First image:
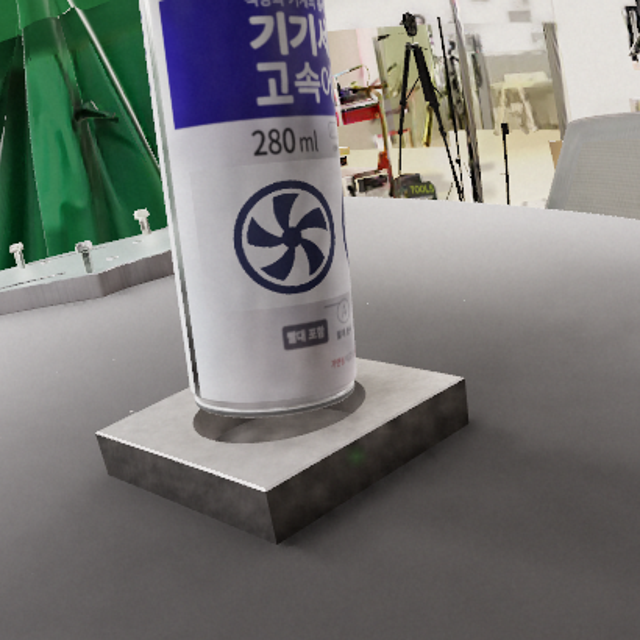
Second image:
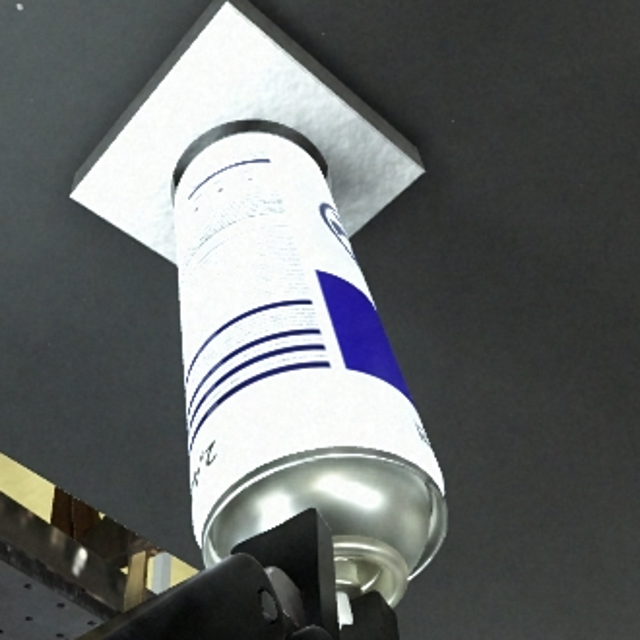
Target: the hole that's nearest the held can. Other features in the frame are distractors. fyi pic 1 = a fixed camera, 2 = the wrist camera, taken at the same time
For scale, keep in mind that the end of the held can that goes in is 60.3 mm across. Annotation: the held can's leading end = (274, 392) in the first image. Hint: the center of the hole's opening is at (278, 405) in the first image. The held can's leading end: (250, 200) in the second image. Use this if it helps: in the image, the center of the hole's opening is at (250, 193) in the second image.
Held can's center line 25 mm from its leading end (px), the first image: (267, 326)
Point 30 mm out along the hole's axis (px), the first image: (262, 328)
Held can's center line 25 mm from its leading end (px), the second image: (257, 232)
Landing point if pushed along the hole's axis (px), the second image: (250, 193)
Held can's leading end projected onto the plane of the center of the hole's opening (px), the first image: (277, 405)
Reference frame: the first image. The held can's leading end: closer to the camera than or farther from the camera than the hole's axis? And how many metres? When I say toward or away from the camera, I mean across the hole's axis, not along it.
0.0000 m
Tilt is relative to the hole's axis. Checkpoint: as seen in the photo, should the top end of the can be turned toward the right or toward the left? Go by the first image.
left
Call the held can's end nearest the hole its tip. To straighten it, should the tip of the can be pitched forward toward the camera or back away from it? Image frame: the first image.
The tip should be pitched back away from the camera.
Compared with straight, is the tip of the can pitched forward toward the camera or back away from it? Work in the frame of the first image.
The tip is pitched forward toward the camera.
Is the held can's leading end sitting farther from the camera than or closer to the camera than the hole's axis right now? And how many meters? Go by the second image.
0.0001 m farther
